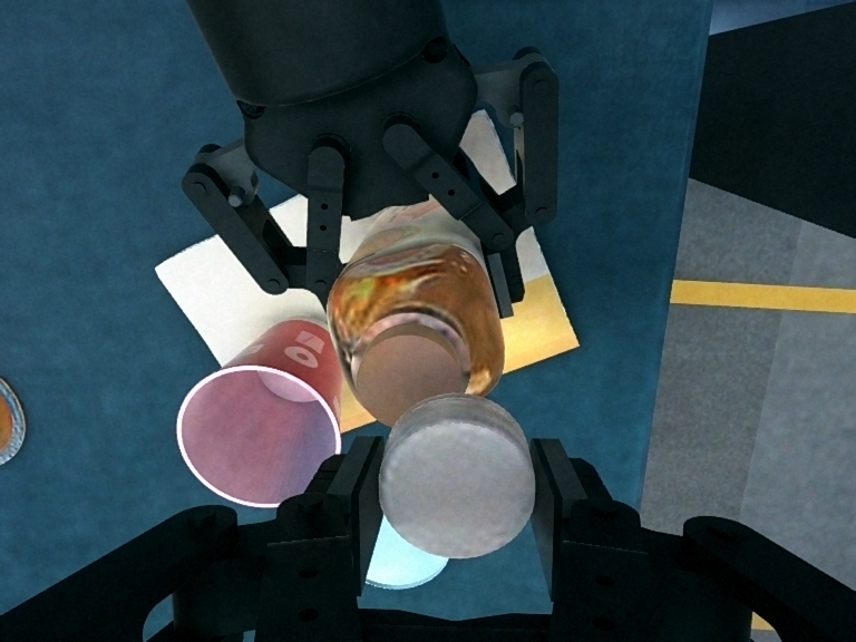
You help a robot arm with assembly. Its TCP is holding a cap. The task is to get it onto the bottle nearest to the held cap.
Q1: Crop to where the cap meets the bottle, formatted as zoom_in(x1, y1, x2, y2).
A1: zoom_in(210, 230, 560, 580)
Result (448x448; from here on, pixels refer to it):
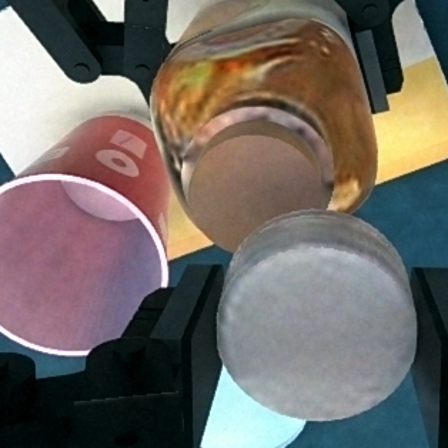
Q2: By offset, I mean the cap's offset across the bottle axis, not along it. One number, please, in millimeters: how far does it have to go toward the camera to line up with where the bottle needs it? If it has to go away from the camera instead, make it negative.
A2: +8 mm
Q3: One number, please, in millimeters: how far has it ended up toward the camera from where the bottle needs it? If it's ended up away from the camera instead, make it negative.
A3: -8 mm
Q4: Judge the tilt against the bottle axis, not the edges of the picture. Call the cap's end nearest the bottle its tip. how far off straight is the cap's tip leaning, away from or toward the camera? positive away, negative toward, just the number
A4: +4°
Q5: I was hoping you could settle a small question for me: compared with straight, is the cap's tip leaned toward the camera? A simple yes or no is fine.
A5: No
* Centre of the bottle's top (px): [255, 198]
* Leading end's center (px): [316, 293]
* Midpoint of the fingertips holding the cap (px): [316, 323]
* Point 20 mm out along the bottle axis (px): [247, 241]
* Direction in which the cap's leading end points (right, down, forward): [0.05, -0.29, 0.96]
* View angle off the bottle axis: 27°
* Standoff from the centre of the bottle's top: 24 mm
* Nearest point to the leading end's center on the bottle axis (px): [245, 252]
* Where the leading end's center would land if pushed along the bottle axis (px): [317, 234]
